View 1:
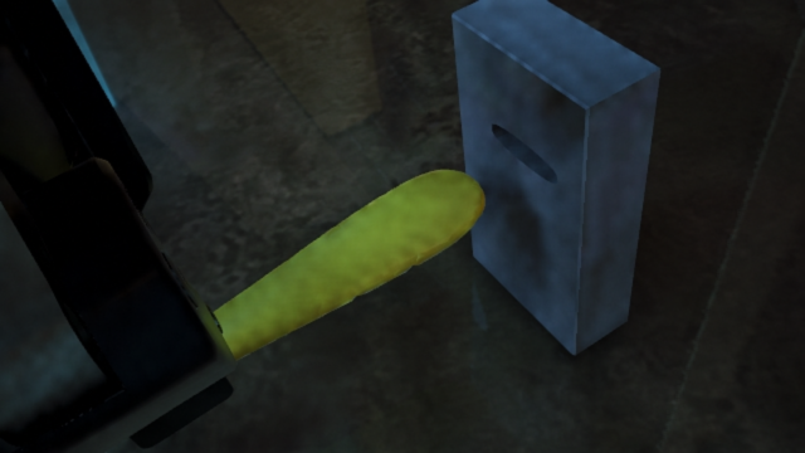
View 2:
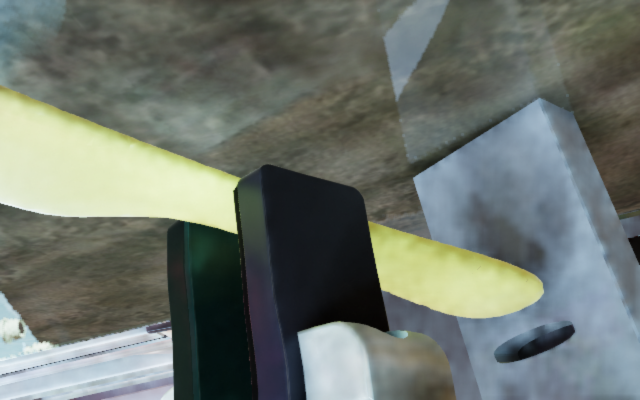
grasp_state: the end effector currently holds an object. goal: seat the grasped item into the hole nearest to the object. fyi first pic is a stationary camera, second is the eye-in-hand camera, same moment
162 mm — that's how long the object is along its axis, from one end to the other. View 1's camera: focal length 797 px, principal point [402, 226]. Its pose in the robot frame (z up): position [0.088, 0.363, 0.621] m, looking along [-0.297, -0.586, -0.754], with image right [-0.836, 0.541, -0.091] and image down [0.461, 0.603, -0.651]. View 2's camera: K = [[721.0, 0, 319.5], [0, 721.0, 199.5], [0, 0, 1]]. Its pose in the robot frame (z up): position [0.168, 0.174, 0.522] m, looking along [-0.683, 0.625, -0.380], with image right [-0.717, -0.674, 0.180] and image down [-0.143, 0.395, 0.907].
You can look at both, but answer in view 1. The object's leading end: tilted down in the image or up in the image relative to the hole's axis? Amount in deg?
4 degrees up
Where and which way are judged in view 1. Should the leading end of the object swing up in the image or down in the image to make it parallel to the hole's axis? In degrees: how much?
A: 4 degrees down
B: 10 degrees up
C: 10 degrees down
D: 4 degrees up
A
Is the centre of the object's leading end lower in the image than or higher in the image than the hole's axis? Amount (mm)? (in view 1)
0.5 mm lower
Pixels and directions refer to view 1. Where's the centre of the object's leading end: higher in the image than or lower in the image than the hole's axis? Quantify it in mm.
0.5 mm lower
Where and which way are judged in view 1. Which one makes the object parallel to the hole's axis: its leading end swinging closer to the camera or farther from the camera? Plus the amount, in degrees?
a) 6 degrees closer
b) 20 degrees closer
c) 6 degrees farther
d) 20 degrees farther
c
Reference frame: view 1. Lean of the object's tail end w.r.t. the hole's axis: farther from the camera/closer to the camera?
farther
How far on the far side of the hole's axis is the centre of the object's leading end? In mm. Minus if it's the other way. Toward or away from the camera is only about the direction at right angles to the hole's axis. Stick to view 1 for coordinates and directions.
+9.2
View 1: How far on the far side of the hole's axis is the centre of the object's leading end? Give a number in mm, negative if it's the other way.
+9.2
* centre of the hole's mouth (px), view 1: [523, 153]
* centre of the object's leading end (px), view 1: [476, 181]
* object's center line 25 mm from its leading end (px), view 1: [386, 239]
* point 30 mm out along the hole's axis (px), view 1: [411, 214]
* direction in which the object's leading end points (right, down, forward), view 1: [0.83, -0.53, 0.19]
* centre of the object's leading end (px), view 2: [522, 304]
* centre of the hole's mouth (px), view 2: [532, 342]
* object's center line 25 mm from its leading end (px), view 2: [458, 284]
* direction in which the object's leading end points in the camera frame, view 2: [0.72, 0.26, 0.64]
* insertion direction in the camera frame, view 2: [0.72, 0.14, 0.68]
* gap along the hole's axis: 9.3 mm
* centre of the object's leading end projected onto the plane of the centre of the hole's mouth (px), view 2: [542, 306]
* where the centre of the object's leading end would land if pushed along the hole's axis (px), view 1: [508, 164]
